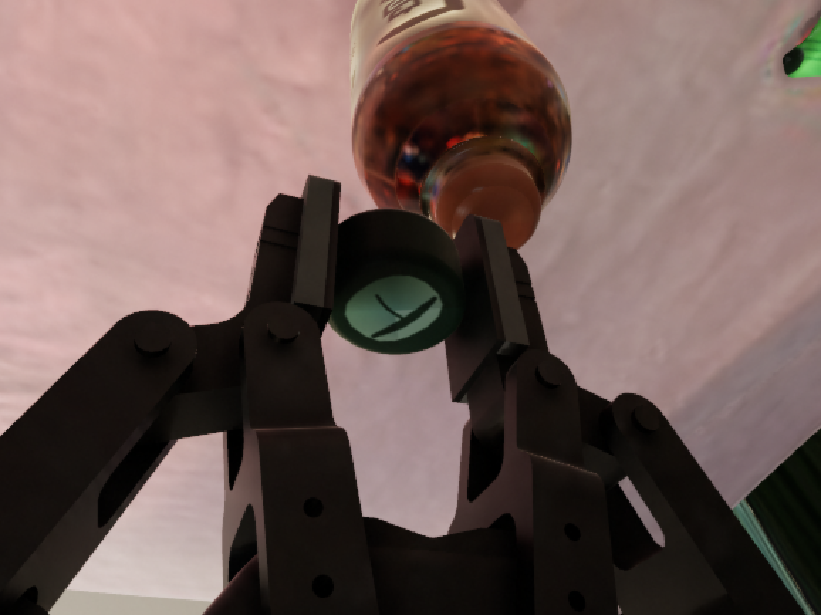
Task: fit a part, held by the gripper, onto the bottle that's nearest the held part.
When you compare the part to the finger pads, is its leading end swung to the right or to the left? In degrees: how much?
right, 1 deg
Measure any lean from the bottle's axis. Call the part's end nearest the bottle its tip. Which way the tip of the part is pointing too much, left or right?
It points too much to the right.
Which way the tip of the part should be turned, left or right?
It should be turned to the left.
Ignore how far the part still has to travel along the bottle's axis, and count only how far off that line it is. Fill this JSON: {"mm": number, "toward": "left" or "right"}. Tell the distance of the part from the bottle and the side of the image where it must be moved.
{"mm": 25.2, "toward": "right"}
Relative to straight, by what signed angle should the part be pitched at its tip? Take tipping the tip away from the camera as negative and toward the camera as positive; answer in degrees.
-7°
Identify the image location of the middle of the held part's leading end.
(390, 259)
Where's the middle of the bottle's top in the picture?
(493, 224)
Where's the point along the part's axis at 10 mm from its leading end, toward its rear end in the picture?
(392, 290)
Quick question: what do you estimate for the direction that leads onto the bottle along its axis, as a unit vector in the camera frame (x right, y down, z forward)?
[-0.10, -0.57, 0.81]
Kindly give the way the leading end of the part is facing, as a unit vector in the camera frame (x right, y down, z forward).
[-0.06, -0.68, 0.73]
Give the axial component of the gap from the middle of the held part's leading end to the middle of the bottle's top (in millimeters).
12.3 mm
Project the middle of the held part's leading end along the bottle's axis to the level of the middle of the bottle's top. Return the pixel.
(386, 230)
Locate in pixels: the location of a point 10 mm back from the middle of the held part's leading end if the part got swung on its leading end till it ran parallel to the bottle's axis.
(393, 285)
